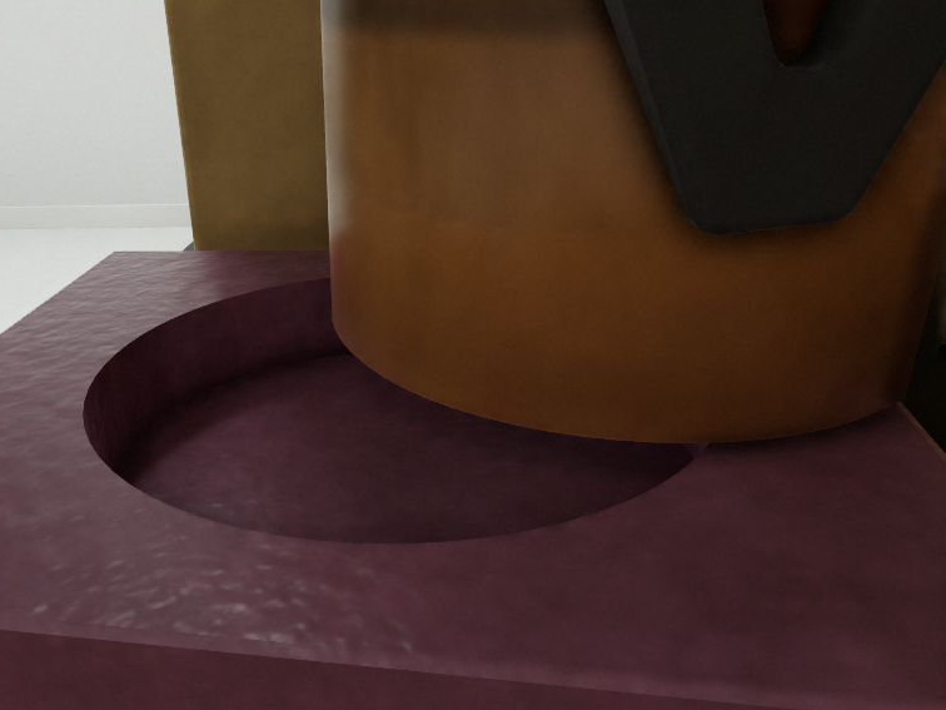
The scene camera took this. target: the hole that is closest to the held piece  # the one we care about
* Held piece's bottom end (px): (606, 309)
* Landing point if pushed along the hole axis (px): (605, 318)
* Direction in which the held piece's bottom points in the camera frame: [0.05, 0.91, 0.42]
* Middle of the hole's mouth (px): (391, 366)
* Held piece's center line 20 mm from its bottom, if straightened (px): (616, 178)
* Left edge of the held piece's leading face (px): (336, 301)
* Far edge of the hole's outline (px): (419, 272)
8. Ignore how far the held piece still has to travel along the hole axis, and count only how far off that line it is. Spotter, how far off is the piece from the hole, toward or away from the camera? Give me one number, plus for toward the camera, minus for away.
-20 mm
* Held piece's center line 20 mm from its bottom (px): (619, 178)
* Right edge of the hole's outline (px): (717, 374)
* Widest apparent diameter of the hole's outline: 639 px
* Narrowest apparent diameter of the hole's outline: 270 px
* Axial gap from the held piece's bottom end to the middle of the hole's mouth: 1 mm
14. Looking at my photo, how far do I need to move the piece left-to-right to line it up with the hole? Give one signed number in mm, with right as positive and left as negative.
-30 mm
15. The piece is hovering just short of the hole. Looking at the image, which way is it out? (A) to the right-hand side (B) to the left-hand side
A
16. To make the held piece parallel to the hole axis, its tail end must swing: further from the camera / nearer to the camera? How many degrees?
1° further
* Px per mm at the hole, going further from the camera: 3.0
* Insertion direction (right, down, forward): [0.07, 0.91, 0.40]
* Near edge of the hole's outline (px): (339, 542)
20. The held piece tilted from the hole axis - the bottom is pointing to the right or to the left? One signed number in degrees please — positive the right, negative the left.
-1
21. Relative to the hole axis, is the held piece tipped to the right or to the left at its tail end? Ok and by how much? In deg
1° right
